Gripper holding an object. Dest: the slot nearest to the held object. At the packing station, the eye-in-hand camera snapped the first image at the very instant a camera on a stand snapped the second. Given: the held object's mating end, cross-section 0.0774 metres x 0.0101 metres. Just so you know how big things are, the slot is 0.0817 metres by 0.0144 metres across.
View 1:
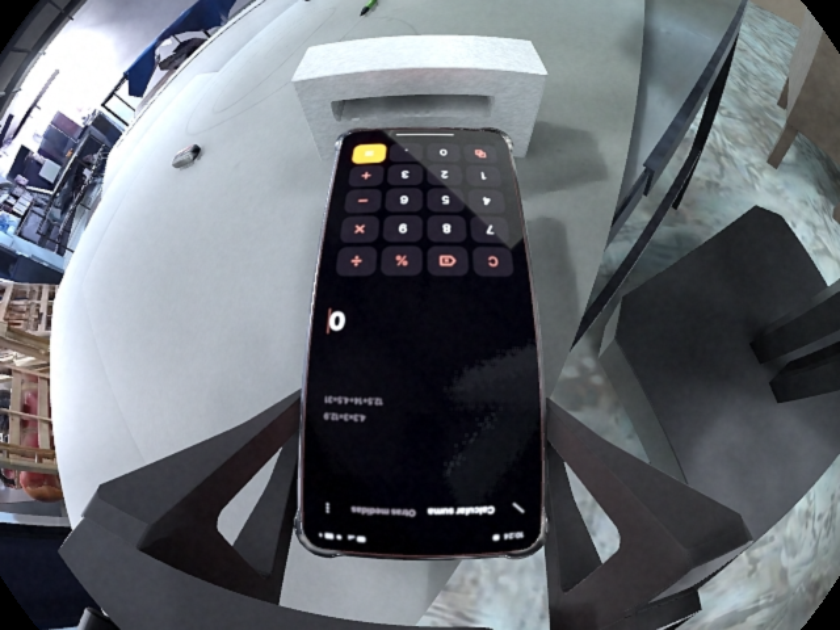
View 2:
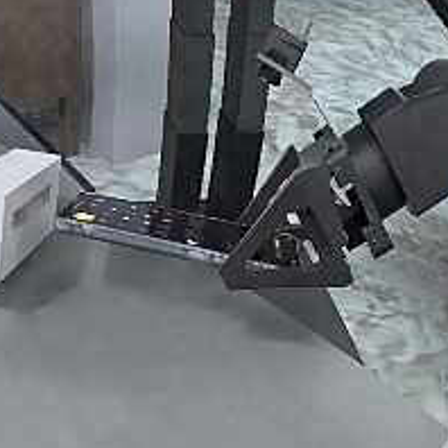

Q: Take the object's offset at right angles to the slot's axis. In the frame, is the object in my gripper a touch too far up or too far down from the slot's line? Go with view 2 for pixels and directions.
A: up
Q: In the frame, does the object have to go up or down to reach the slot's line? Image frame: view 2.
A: It has to go down in the frame.
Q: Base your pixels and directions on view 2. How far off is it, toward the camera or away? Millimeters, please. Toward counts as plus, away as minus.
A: -4.8 mm
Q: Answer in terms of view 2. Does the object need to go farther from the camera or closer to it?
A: Closer to the camera, by 4.8 mm.
